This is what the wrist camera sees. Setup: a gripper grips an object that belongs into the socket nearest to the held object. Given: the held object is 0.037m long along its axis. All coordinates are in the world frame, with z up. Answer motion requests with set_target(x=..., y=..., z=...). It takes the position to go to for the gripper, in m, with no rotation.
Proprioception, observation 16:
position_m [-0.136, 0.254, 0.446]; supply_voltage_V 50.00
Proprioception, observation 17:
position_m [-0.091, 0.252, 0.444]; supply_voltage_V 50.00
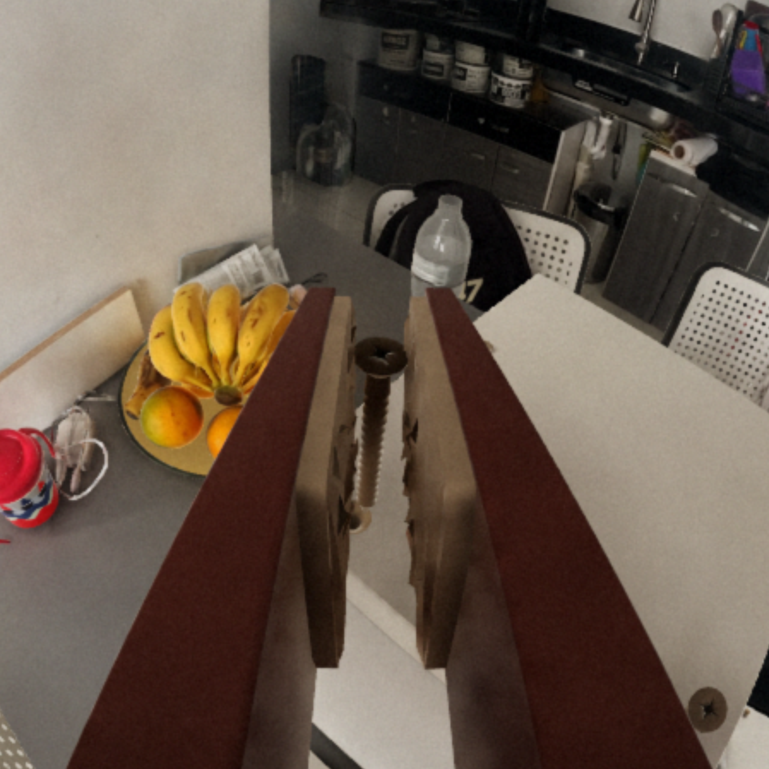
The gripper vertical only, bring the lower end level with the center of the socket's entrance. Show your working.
Now at [-0.091, 0.252, 0.444]
Move by [0.000, 0.000, -0.010]
x: -0.091 + 0.000 = -0.091
y: 0.252 + 0.000 = 0.252
z: 0.444 - 0.010 = 0.434
Answer: set_target(x=-0.091, y=0.252, z=0.434)
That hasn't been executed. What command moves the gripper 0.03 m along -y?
set_target(x=-0.091, y=0.222, z=0.444)
